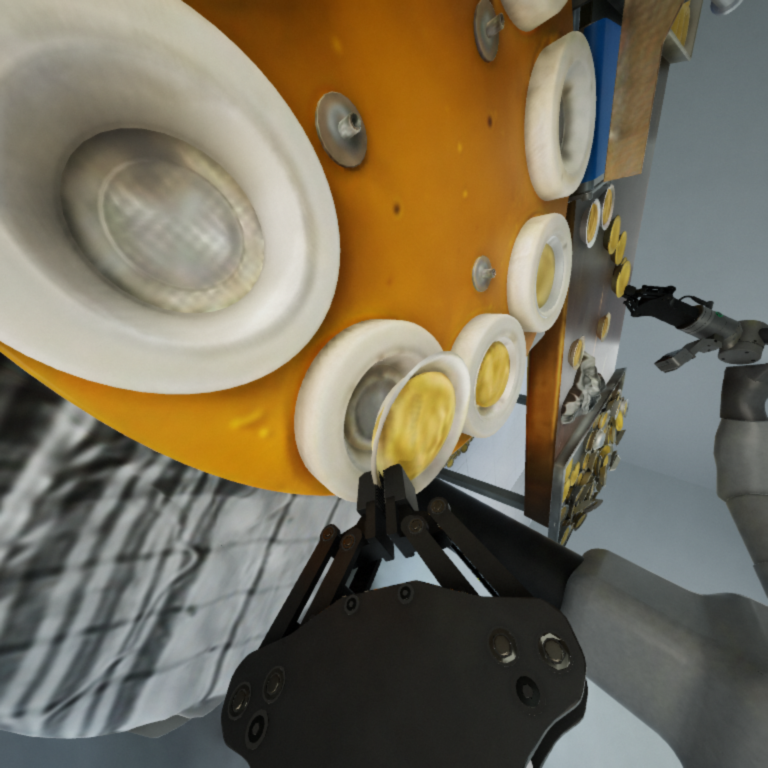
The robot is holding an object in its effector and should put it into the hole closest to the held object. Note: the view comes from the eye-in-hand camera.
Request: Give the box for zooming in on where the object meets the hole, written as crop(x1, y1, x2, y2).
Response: crop(280, 320, 500, 540)
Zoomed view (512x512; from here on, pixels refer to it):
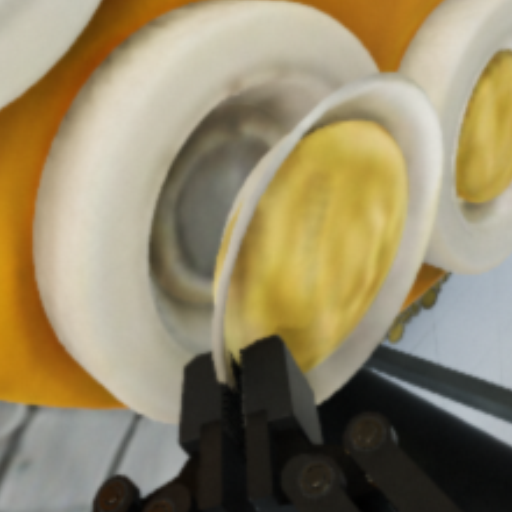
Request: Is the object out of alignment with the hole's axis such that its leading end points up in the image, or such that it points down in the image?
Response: Up
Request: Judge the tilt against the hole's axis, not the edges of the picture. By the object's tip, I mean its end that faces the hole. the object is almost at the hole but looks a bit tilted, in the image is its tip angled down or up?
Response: its tip is angled up.
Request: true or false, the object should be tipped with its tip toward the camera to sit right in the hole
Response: false
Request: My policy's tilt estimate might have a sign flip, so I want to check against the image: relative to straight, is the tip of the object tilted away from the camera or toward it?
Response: The tip is tilted toward the camera.
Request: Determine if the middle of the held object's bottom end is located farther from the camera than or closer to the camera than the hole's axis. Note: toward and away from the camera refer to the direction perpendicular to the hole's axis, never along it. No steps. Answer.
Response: Closer
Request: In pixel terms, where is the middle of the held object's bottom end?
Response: (294, 226)
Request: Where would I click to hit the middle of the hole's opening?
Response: (270, 222)
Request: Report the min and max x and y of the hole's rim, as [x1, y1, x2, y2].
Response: [149, 77, 360, 361]
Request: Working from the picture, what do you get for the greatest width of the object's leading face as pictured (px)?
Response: 226 px
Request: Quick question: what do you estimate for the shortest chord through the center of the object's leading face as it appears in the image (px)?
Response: 124 px
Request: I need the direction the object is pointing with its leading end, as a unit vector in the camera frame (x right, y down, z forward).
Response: [-0.71, -0.30, 0.64]
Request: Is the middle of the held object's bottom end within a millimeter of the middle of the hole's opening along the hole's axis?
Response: No
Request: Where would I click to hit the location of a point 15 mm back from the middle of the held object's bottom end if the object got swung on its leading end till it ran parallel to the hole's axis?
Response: (348, 248)
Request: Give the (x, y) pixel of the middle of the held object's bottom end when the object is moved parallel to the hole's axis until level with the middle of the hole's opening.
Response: (254, 211)
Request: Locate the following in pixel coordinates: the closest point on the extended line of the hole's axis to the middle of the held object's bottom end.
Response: (309, 238)
